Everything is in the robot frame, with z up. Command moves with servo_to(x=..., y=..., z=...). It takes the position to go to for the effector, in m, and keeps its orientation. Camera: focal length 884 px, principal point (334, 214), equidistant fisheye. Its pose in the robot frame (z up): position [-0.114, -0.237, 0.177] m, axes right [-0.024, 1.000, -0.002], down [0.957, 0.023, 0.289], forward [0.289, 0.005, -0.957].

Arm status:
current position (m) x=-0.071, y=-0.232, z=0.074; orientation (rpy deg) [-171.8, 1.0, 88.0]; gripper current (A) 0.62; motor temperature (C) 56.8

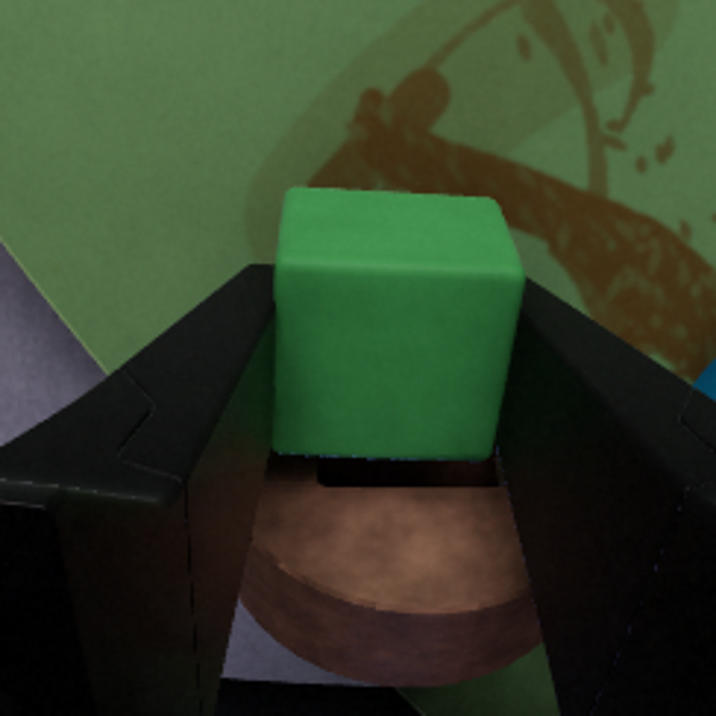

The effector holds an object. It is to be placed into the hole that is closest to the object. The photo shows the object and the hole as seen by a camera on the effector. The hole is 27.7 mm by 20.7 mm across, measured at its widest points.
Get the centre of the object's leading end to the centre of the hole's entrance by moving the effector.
servo_to(x=-0.066, y=-0.226, z=0.069)
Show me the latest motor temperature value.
56.8 C
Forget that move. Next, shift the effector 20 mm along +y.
servo_to(x=-0.071, y=-0.212, z=0.074)
